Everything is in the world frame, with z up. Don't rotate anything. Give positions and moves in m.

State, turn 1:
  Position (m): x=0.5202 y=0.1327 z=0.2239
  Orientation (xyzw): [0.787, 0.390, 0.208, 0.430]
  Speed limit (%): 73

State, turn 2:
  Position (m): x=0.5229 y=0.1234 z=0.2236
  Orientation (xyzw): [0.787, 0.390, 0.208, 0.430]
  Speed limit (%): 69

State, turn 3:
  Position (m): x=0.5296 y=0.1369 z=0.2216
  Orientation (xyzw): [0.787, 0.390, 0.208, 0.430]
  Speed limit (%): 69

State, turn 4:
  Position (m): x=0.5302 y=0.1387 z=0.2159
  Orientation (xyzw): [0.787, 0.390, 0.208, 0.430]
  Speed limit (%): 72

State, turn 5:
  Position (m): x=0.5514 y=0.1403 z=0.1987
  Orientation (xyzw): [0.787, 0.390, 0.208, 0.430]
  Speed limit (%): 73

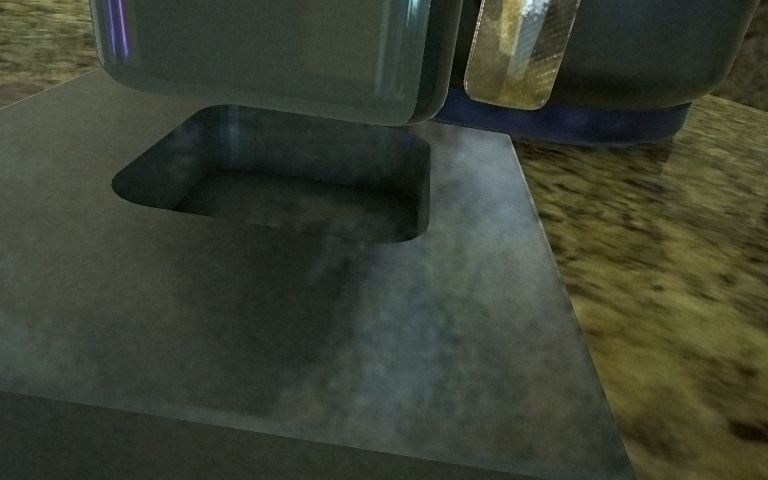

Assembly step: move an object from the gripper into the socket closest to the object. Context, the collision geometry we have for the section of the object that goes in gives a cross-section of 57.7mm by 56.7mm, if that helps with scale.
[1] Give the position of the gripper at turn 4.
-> x=0.5302 y=0.1387 z=0.2159
